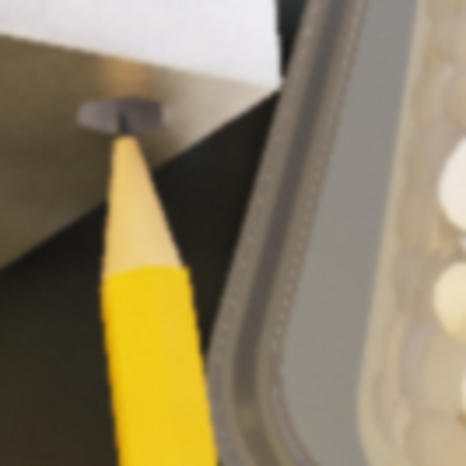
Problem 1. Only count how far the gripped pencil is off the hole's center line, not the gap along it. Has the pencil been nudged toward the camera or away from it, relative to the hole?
Toward it
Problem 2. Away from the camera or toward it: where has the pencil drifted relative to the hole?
Toward it
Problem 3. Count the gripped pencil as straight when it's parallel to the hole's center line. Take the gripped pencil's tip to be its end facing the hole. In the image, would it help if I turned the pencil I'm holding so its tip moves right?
Yes
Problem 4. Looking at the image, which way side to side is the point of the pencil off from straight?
Left
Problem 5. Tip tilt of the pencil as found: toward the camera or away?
As found, the tip is tilted 3° away from the camera.
